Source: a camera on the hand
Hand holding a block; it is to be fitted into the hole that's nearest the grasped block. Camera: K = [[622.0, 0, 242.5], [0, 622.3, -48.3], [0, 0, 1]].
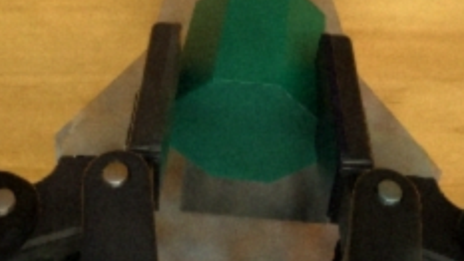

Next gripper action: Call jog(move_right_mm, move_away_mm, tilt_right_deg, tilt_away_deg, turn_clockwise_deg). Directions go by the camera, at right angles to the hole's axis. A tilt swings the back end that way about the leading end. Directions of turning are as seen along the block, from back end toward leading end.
jog(3.7, 0.4, 7, 1, -6)
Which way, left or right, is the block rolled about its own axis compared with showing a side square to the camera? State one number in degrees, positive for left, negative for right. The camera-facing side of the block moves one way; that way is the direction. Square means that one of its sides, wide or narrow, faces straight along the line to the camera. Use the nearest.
4
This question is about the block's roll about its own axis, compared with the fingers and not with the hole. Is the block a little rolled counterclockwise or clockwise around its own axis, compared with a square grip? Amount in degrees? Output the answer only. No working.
Clockwise, 6°
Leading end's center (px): (248, 121)
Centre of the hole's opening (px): (253, 152)
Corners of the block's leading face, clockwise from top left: (226, 68), (285, 74), (275, 185), (205, 176)
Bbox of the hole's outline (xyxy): [179, 91, 327, 224]
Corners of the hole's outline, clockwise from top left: (191, 91), (314, 104), (327, 224), (179, 211)
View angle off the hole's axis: 37°
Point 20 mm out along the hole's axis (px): (265, 109)
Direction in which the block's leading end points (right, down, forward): [-0.03, 0.80, 0.59]
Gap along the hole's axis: 0.014 m
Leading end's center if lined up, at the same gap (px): (261, 123)
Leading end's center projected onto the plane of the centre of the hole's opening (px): (241, 150)
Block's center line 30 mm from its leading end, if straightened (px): (266, 47)
